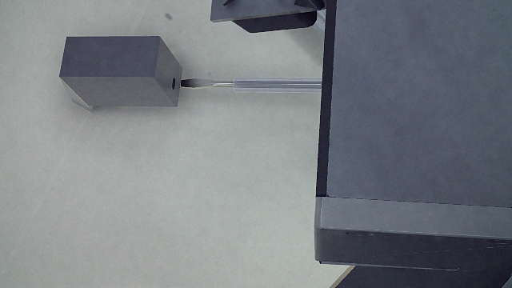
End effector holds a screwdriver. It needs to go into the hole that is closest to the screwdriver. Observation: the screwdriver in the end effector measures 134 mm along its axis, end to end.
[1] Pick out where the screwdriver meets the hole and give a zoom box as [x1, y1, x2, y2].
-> [140, 40, 240, 140]
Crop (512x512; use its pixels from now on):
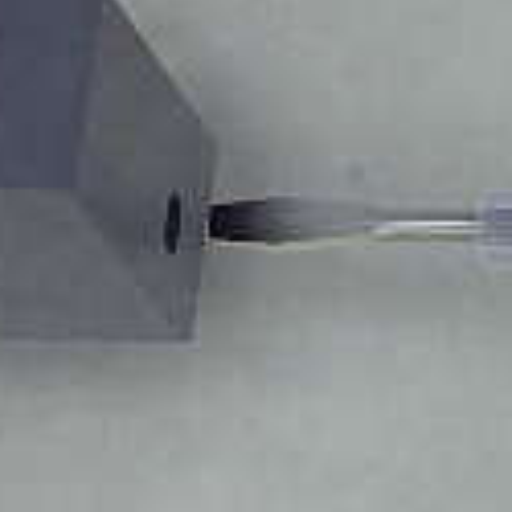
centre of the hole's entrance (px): [173, 222]
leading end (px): [209, 224]
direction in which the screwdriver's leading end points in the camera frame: [-0.98, -0.02, 0.20]
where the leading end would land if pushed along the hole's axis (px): [201, 223]
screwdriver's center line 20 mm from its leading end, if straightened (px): [448, 226]

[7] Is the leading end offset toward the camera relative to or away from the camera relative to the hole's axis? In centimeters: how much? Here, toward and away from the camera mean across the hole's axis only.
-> away, 0.7 cm

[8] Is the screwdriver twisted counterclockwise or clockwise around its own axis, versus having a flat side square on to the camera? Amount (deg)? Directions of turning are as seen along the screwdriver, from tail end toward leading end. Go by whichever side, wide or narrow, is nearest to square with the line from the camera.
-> Can't tell exactly from this view: somewhere between 42° clockwise and 5° clockwise. I'd look again from closer, or from another side.
